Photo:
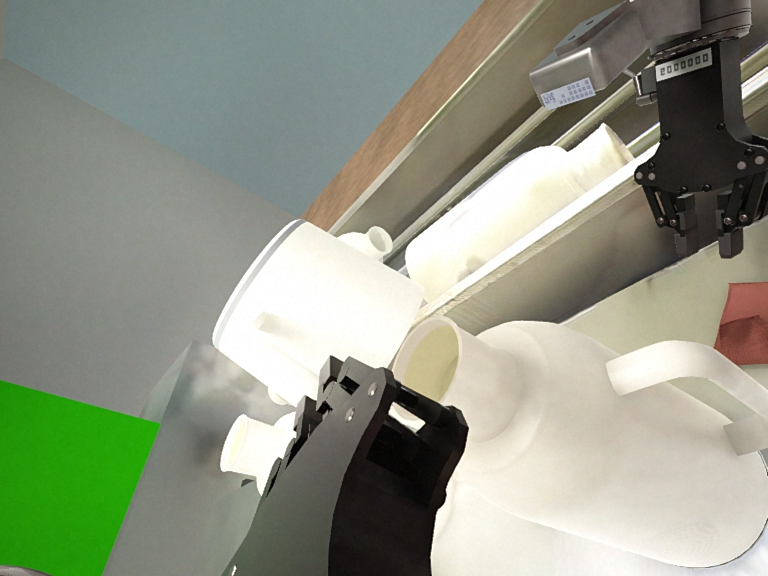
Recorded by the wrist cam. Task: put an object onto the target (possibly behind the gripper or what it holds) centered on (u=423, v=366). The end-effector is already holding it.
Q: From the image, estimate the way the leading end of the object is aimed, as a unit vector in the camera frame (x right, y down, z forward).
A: [0.83, 0.55, 0.07]

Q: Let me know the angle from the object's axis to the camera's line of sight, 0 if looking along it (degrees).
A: 82

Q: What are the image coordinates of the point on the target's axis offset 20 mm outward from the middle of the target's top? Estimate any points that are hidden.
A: (395, 353)

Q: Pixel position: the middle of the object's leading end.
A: (376, 356)

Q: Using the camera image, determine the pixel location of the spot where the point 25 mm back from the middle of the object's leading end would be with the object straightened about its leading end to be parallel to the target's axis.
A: (338, 340)

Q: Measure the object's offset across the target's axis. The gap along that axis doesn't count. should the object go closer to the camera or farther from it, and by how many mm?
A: closer to the camera, 2.6 mm

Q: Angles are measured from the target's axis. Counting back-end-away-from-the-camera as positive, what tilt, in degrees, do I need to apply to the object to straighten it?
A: -21 degrees

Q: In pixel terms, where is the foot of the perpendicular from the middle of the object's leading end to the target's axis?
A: (383, 348)

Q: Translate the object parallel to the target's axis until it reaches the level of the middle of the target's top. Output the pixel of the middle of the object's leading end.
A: (417, 373)

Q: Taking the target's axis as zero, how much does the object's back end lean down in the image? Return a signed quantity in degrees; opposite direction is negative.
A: -9

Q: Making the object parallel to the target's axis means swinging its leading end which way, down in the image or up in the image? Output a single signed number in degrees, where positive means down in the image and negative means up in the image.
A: -9

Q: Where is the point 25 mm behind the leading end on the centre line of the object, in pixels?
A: (338, 331)

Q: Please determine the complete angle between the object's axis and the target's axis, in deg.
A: 23
